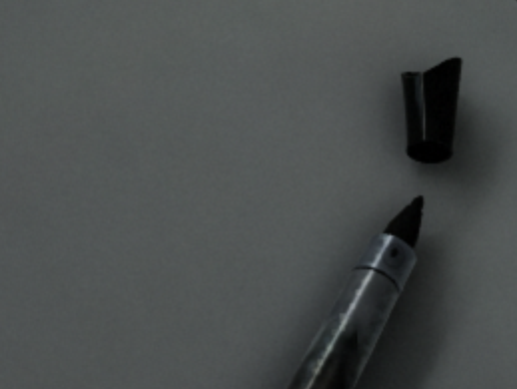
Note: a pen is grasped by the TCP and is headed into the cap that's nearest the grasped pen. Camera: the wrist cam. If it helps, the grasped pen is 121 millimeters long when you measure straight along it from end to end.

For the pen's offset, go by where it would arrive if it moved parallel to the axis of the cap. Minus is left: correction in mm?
2 mm
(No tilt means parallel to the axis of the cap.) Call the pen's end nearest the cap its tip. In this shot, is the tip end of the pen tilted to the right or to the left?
It's tilted to the right.
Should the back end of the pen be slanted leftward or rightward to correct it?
It should be slanted rightward.
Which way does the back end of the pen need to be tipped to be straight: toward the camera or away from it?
The back end needs to be tipped away from the camera.
